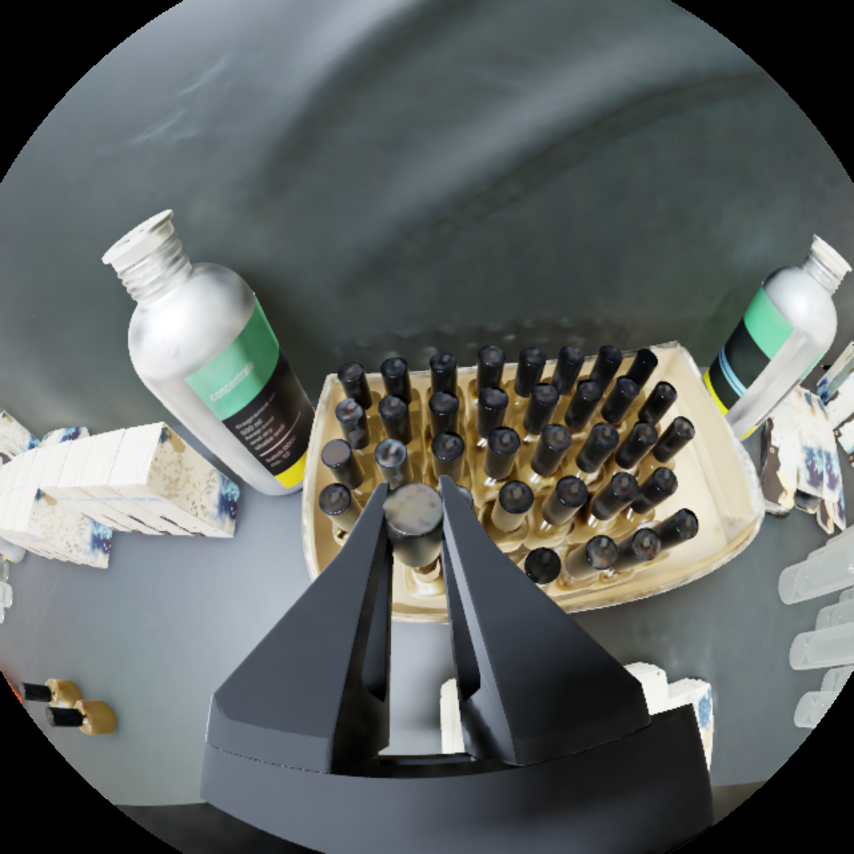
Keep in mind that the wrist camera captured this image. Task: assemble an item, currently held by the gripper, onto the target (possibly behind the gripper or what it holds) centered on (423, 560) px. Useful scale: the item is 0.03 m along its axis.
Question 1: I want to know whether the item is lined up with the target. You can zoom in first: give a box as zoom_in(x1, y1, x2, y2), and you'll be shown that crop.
zoom_in(340, 450, 480, 590)
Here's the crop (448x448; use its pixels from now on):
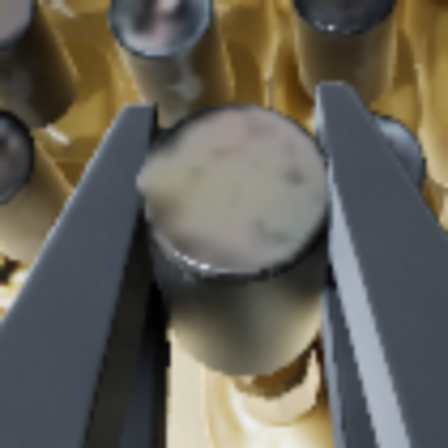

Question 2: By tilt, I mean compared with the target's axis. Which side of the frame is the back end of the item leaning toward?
Right

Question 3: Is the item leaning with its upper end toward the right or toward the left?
Its upper end is leaning toward the right.

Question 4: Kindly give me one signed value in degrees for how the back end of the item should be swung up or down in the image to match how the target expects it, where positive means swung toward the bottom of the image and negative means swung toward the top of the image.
+6.0°

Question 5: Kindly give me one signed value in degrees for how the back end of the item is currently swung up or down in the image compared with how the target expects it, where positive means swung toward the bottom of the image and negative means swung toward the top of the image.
-6.0°

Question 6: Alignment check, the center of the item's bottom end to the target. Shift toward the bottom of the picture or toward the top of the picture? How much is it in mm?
0.1 mm down

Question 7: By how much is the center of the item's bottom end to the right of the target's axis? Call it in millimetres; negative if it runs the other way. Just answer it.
0.0
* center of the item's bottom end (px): x=244, y=305
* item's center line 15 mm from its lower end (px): x=240, y=253
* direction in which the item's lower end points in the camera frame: [0.00, 0.62, 0.78]
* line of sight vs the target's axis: 10.9 deg

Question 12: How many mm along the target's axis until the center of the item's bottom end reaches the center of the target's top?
Unclear when looking along the axis: probably 18 to 33 mm. A look from the side would settle it.
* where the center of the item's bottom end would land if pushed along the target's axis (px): x=266, y=355
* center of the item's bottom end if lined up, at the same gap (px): x=244, y=306
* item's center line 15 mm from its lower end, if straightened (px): x=228, y=269
